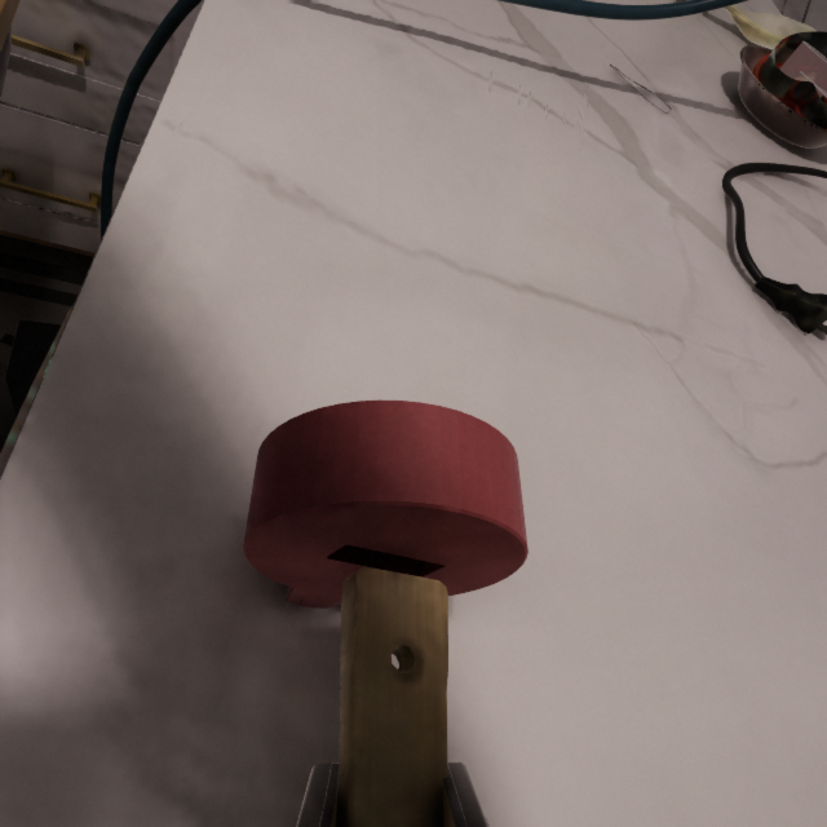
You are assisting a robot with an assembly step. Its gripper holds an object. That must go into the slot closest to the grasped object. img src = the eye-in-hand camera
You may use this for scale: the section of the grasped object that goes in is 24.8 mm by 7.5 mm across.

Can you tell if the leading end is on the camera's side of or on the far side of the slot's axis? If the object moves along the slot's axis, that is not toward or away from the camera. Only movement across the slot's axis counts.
camera's side
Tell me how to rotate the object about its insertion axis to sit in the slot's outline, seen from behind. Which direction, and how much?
Clockwise, 4 degrees
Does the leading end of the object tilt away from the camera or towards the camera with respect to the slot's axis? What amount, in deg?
away, 1°
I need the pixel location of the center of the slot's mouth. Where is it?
[386, 562]
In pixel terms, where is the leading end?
[395, 576]
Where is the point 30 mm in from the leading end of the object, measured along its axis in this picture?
[396, 715]
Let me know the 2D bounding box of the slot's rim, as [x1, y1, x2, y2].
[324, 544, 446, 577]
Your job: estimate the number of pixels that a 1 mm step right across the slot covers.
4.0
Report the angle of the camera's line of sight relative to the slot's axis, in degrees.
71°
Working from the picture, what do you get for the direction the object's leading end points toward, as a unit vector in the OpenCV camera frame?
[-0.02, -0.83, 0.56]
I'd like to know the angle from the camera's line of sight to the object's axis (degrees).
71°
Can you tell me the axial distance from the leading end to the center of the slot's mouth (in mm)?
5 mm
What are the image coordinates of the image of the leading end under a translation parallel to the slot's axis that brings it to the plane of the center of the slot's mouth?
[396, 558]
